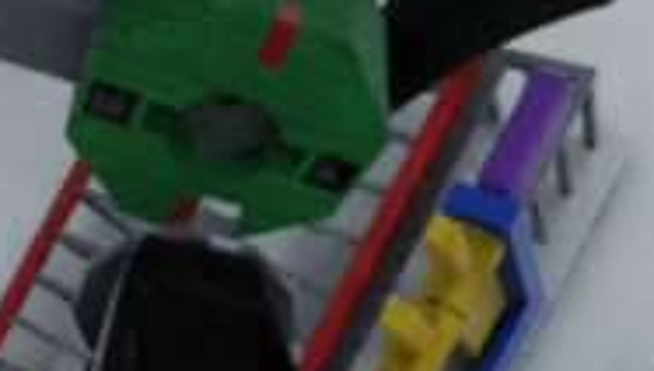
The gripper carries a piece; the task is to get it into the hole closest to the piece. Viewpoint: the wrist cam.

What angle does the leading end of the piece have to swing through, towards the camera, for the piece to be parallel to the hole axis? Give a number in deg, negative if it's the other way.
10

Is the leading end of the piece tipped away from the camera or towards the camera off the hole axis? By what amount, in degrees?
10° away

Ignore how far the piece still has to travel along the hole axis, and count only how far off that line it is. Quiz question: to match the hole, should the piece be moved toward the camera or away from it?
Away from it

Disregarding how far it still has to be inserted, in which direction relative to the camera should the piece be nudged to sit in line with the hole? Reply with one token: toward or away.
away

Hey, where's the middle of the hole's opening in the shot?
(223, 138)

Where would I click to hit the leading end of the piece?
(190, 263)

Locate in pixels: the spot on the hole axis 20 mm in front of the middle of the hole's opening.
(217, 208)

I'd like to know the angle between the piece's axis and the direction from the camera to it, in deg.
43

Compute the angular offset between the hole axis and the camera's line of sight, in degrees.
45

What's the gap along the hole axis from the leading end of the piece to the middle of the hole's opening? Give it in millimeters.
38.2 mm

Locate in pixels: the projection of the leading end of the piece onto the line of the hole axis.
(212, 278)

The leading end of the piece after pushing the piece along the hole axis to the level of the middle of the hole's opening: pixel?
(203, 122)
